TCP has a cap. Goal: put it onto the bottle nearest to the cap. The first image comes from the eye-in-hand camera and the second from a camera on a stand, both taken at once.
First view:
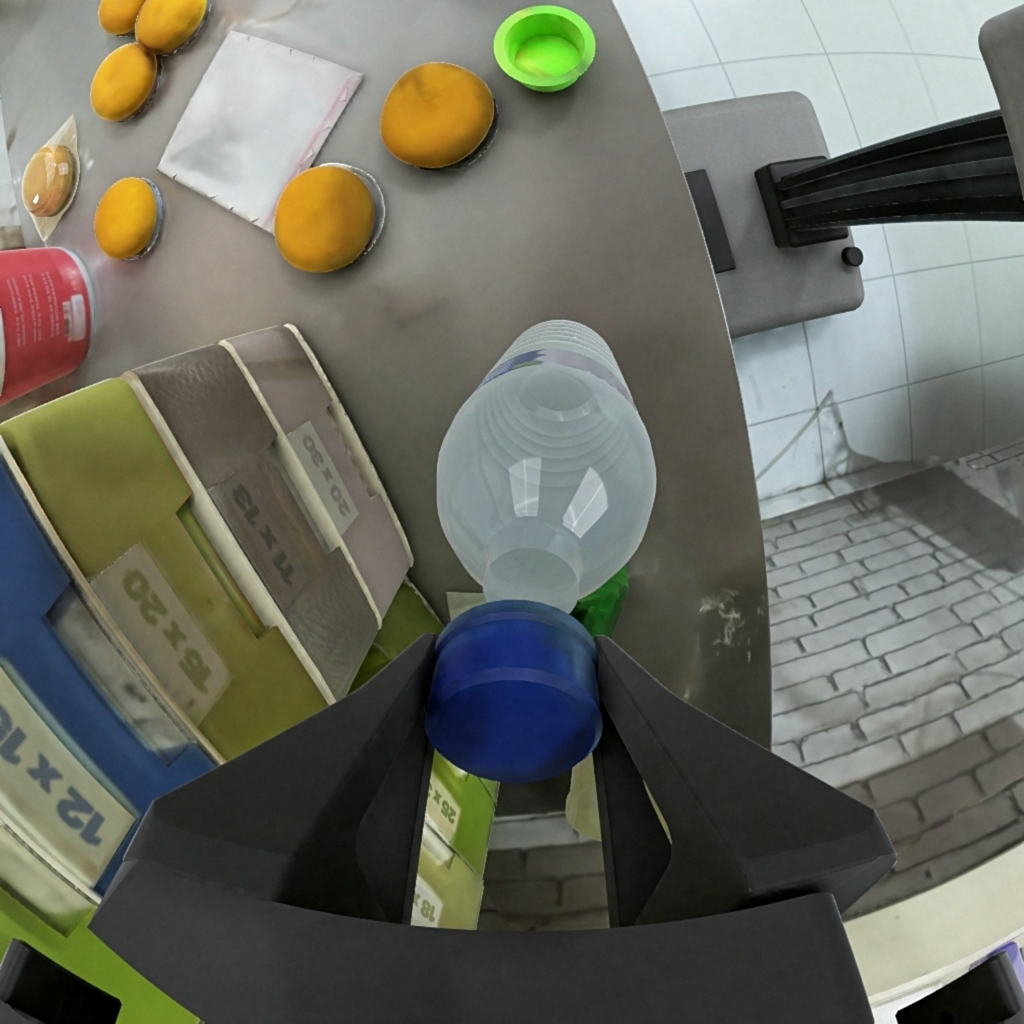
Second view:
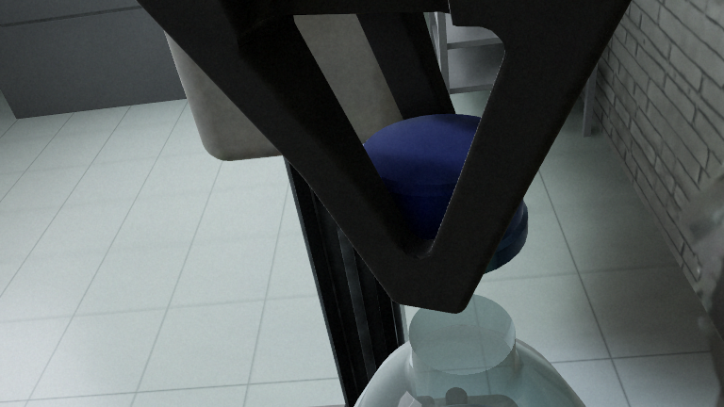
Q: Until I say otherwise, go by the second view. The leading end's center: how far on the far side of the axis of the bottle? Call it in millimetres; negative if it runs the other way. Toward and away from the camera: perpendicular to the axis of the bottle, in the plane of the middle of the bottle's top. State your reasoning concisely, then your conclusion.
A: The second view: leading end at (442, 228), bottle at (461, 331)
The first view: leading end at (515, 666), bottle at (530, 589)
Let g be the gap along the axis, d the offset away from the second view's camera, and s the offset to the right in the second view
s ≈ -2.7 mm
In the second view it looks 21.7 mm out along the axis: 0.66 g + 0.75 d + 0.01 s = 21.7
In the first view it looks 16.8 mm out along the axis: 0.58 g - 0.31 d + 0.76 s = 16.8
Solving: g = 32.6 mm, d = 0.2 mm
Answer: +0.2
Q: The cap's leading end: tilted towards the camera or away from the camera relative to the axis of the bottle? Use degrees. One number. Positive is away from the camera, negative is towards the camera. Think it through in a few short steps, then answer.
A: Leading end at (442, 228)
20 mm back along its center line: (437, 145)
If it were straight, that would be at (436, 150)
The difference has a component of 4.6 px away from the camera
At about 2.7 px/mm, that's 4.6 / 2.7 = 1.7 mm
Its tail end leans asin(1.7 / 20) = 5° that way, so its leading end points towards the camera
Answer: -5
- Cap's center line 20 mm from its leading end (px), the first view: (513, 737)
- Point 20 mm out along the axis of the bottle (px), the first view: (523, 637)
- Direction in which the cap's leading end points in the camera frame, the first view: [0.03, -0.43, 0.90]
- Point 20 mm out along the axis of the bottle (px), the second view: (457, 271)
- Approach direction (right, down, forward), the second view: [0.14, 0.79, 0.59]
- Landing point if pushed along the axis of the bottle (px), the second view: (450, 330)
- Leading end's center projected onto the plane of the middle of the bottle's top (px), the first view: (528, 581)
